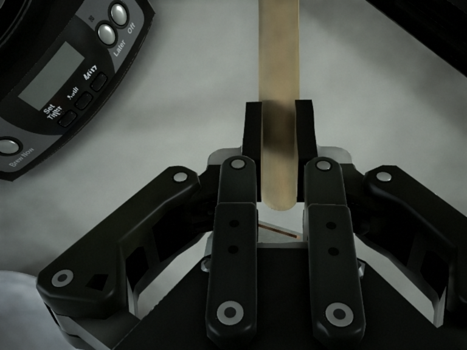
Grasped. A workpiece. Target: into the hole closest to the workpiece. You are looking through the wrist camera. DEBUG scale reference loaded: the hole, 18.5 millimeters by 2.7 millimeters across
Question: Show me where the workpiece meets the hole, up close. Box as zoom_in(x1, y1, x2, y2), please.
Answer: zoom_in(200, 110, 380, 290)
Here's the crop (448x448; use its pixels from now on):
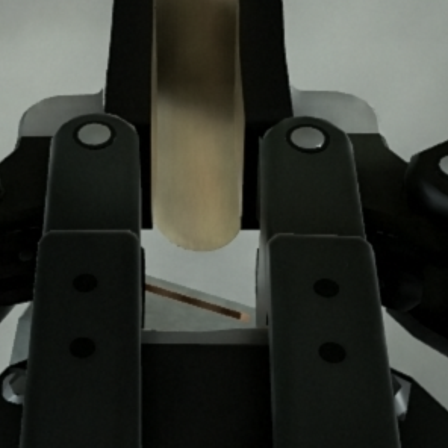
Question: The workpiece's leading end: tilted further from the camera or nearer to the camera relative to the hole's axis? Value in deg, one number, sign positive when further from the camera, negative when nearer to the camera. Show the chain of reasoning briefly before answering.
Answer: If it were straight, the workpiece would be seen about 65° from end-on
It's seen about 60° from end-on
Its back end leans 65 - 60 = 5° nearer to the camera, so its leading end points further from the camera
So: 5
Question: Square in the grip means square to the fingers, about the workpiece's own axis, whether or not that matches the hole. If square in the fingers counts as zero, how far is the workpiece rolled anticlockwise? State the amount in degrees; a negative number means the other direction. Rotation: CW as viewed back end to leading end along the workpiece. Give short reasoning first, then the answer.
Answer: Across its leading end, its midline runs from (170, 246) to (222, 252)
Square in the fingers, that would run from (170, 249) to (223, 249)
So it's rolled about 14° clockwise
So: -14
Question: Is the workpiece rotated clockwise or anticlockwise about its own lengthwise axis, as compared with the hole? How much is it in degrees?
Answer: Clockwise, 3°
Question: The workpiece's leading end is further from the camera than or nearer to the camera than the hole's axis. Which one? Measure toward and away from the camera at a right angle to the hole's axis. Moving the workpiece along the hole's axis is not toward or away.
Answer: Further
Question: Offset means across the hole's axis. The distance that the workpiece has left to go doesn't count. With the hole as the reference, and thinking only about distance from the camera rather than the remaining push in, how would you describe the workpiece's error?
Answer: Further from the camera than the target
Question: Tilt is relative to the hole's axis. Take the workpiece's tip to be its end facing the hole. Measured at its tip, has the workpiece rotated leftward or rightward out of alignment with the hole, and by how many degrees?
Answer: Rightward, 13°
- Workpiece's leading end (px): (196, 249)
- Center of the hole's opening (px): (190, 300)
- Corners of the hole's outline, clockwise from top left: (142, 282), (241, 313), (240, 319), (139, 288)
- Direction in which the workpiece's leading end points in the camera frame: [0.04, 0.90, 0.44]
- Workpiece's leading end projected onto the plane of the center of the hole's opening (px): (190, 272)
